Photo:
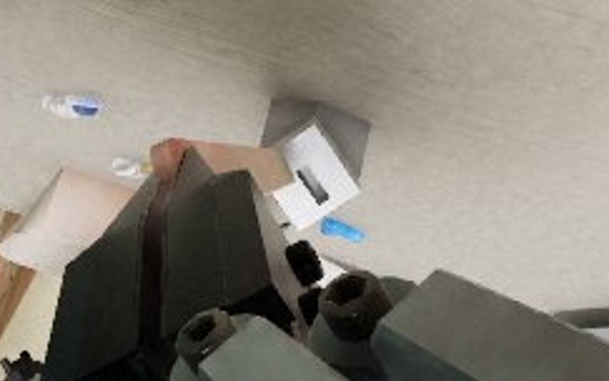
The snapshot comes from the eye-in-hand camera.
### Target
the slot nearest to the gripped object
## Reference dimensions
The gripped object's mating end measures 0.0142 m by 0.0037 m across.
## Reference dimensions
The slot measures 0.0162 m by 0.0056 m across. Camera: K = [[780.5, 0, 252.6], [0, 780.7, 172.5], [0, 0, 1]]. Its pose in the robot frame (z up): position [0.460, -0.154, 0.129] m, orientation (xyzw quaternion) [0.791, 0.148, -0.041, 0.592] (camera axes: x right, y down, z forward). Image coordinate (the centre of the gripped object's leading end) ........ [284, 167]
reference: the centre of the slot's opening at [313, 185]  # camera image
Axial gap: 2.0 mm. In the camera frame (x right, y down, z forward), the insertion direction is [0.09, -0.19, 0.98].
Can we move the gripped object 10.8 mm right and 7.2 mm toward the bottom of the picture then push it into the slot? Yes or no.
No. Tilt the gripped object's rear end 2 deg right and 10 deg toward the bottom of the picture, pivoting on its leading end. Twist it 7 deg counterclockwise, as seen from its rear end. Then make that move, and push it straight in.
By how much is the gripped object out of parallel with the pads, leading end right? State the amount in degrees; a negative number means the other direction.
0
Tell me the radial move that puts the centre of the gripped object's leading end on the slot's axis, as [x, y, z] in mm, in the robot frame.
[12.4, -0.2, 4.0]
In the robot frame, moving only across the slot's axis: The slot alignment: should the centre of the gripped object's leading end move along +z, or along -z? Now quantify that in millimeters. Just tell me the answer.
+z, 4.0 mm
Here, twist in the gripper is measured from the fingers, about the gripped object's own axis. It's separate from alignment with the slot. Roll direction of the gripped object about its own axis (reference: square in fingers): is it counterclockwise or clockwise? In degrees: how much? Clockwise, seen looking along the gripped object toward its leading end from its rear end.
clockwise, 2 deg
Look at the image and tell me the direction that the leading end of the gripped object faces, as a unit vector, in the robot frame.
[0.23, -0.91, -0.35]
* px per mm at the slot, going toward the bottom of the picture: 2.5
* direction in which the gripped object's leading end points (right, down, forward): [0.13, -0.02, 0.99]
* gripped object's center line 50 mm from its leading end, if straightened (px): [276, 196]
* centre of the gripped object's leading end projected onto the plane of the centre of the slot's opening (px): [285, 166]
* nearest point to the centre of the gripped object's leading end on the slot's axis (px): [312, 186]
